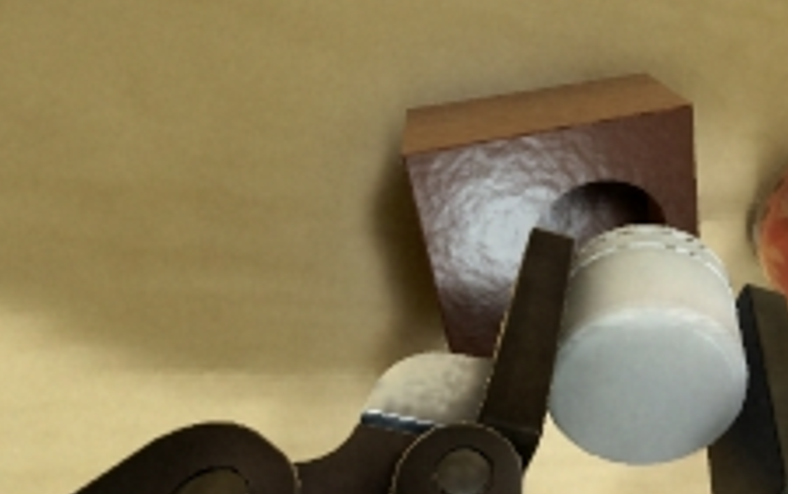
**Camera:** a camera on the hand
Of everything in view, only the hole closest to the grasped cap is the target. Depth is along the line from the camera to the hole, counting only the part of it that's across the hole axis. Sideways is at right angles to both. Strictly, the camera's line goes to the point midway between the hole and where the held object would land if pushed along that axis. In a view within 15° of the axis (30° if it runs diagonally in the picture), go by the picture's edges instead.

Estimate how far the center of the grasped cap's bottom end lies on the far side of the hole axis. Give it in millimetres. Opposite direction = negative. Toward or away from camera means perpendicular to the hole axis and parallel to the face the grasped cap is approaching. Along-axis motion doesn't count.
-6
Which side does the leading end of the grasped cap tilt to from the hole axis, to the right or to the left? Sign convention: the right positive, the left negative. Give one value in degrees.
+15
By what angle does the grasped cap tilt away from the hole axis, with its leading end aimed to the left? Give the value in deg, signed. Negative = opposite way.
-15
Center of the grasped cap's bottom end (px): (642, 301)
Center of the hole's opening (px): (600, 245)
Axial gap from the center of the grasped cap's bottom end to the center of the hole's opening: 33 mm
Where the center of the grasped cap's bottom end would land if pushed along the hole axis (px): (597, 222)
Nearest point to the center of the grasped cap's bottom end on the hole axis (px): (645, 328)
